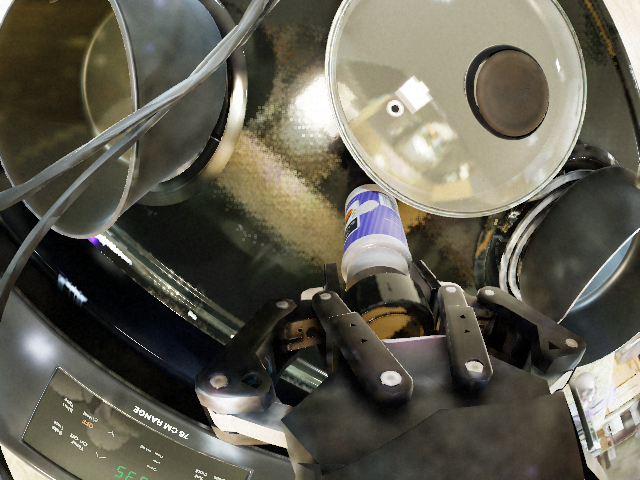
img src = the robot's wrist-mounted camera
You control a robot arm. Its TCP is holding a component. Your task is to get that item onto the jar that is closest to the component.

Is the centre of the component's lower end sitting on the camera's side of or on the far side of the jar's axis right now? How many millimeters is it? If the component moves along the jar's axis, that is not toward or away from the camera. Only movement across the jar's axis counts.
Camera's side, 6.7 mm
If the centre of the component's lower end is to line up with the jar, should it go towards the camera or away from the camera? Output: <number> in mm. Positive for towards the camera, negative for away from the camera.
-6.7
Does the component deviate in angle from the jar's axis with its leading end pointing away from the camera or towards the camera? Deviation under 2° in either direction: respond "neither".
Away
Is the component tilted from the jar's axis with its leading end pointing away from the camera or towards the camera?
Away
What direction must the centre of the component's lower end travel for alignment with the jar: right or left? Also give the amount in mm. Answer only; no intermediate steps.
Left, 1.2 mm
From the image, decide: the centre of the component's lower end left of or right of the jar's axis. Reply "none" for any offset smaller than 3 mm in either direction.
none
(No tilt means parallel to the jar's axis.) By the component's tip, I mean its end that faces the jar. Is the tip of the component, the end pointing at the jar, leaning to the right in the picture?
No
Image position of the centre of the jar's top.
(378, 292)
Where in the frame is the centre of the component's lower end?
(382, 308)
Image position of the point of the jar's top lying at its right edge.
(412, 289)
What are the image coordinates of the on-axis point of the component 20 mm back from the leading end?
(389, 336)
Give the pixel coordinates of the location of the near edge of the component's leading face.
(379, 273)
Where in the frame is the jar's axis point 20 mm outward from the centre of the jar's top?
(380, 318)
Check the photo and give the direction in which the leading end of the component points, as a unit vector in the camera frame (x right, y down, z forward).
[0.00, -0.47, 0.88]
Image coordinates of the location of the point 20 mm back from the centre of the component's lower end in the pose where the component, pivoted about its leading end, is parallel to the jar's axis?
(384, 339)
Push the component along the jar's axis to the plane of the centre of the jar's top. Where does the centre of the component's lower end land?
(380, 283)
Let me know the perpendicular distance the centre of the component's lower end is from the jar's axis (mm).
6.8 mm
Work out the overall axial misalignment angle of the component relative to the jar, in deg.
8.6°
